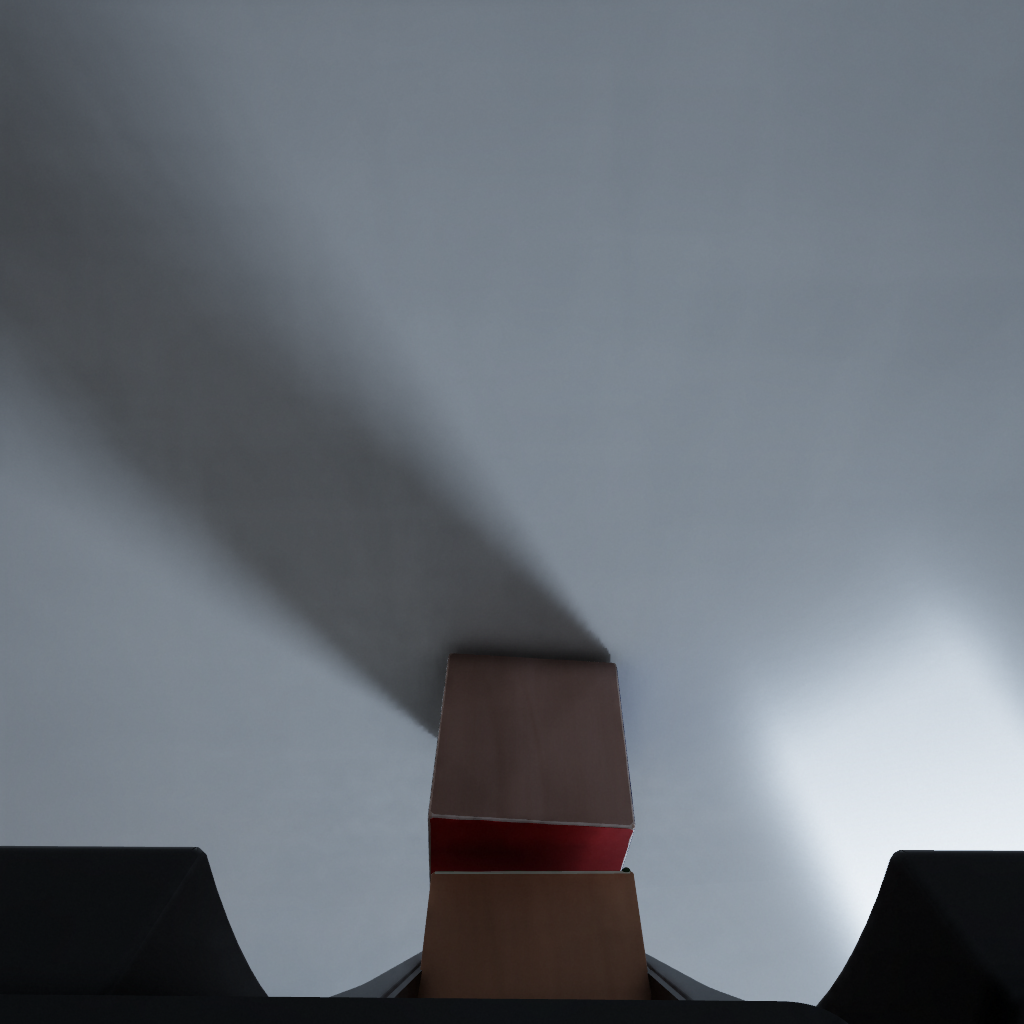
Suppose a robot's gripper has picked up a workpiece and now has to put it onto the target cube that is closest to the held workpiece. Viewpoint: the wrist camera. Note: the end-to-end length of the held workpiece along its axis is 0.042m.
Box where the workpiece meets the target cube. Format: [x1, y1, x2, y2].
[410, 634, 800, 1024]
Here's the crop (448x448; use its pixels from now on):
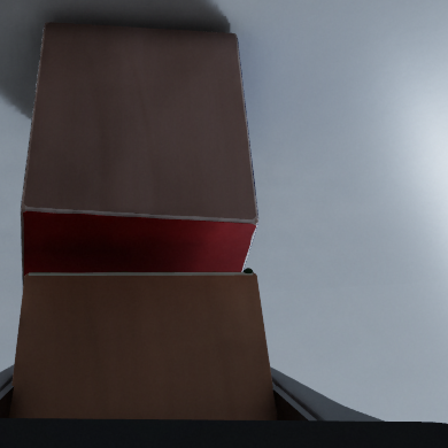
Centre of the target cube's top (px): (131, 274)
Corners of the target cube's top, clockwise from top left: (18, 208), (260, 222), (227, 329), (22, 318)
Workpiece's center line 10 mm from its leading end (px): (142, 392)
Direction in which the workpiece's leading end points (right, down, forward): [0.01, -0.50, 0.87]
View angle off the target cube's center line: 64 degrees
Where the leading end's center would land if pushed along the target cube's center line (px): (141, 289)

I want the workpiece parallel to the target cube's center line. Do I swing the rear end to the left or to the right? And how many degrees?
Left, 1 degree

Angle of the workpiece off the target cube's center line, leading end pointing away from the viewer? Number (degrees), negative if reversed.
8

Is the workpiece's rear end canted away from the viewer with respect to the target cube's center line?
No

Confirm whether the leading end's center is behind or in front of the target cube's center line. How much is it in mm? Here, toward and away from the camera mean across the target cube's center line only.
Behind, 6 mm

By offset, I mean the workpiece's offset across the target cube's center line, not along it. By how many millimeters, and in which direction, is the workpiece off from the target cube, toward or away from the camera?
6 mm away from the camera

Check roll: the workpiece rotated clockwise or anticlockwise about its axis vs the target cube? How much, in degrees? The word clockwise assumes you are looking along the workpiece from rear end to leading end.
Anticlockwise, 5 degrees
